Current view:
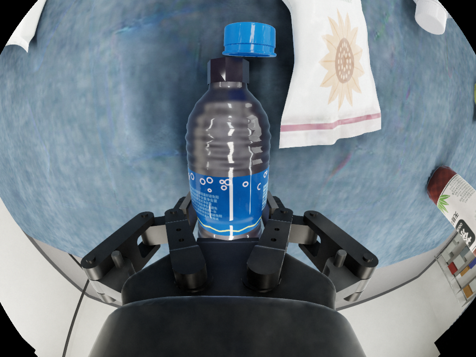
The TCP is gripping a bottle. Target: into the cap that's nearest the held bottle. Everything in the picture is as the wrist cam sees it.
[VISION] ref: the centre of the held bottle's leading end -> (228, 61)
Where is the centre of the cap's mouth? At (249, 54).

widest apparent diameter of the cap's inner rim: 41 px
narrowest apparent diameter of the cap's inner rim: 3 px
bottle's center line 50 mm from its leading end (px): (228, 137)
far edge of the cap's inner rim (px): (248, 56)
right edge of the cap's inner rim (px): (269, 56)
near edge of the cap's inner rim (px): (250, 53)
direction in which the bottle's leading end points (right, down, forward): [0.00, -0.92, -0.39]
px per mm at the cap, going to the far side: 0.2
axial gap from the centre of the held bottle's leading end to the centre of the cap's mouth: 4.7 mm
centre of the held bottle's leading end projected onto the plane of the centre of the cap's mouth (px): (228, 54)
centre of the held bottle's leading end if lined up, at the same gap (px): (249, 62)
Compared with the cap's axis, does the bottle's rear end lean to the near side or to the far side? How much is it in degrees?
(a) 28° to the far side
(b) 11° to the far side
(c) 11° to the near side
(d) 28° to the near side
c
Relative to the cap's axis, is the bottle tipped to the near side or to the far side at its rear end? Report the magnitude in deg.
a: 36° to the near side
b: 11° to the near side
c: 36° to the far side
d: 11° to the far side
b
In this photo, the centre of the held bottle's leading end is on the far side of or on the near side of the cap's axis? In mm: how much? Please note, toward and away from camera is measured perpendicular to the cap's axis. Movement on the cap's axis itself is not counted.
Unclear from this view: somewhere between 16.0 mm to the near side and 10.0 mm to the far side. I'd look again from closer, or from another side.
